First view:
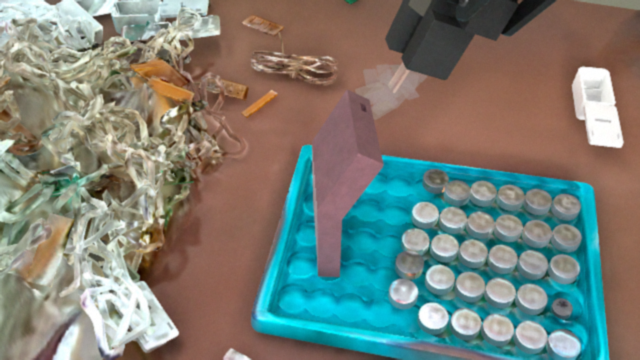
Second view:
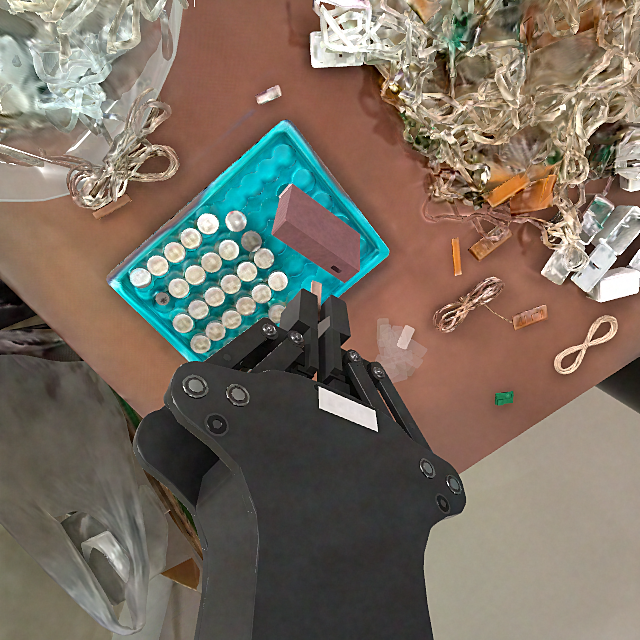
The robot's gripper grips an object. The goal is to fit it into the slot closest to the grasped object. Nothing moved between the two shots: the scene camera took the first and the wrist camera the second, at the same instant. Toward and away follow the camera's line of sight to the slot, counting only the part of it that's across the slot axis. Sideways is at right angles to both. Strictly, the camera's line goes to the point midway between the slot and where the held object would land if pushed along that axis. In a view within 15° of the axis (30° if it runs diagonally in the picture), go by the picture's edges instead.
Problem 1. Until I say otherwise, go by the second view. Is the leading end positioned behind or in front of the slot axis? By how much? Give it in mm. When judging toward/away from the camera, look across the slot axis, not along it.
In front, 5 mm
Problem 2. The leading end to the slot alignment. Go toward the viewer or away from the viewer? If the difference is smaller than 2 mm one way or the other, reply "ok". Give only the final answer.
Away
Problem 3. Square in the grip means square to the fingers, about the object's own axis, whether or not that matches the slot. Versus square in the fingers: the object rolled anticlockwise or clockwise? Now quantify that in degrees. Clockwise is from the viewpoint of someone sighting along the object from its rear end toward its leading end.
Can't tell exactly from this view: probably between 1.0° clockwise and 32.0° anticlockwise. I'd look again from closer, or from another side.
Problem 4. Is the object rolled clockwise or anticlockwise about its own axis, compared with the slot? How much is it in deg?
Unclear from this view: somewhere between 4.0° clockwise and 29.0° anticlockwise. A closer look or another angle would help.
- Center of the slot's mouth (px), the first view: (363, 107)
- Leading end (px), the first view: (391, 89)
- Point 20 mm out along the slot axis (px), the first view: (393, 64)
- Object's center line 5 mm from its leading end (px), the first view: (398, 77)
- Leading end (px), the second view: (316, 283)
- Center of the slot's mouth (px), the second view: (336, 269)
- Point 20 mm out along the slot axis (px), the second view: (334, 301)
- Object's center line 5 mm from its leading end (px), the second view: (316, 291)
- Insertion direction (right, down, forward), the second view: [0.07, -0.74, 0.67]
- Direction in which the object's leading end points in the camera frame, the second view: [0.04, -0.72, 0.70]
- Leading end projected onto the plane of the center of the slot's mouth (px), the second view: (319, 259)
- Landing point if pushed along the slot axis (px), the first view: (367, 122)
